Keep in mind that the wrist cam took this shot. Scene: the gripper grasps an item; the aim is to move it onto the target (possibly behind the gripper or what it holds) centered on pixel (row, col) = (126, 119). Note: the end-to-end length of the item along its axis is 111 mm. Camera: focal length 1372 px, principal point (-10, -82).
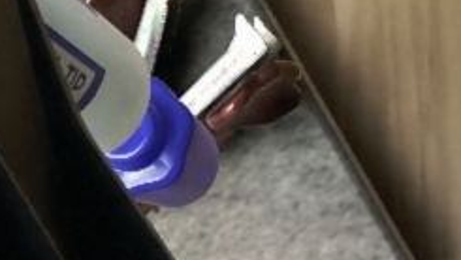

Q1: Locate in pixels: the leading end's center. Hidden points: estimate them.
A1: (86, 92)
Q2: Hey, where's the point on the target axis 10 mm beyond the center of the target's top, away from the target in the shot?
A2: (97, 113)
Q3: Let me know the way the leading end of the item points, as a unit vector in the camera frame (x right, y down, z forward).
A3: [0.41, 0.36, 0.84]
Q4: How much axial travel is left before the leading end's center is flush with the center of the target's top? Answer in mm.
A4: 32 mm
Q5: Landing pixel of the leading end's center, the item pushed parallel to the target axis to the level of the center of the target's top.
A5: (159, 140)
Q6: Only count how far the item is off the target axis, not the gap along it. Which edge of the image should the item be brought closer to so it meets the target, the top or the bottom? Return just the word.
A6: top
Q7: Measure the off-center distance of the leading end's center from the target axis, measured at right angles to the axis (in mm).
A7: 7
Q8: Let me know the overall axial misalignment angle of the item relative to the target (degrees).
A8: 2
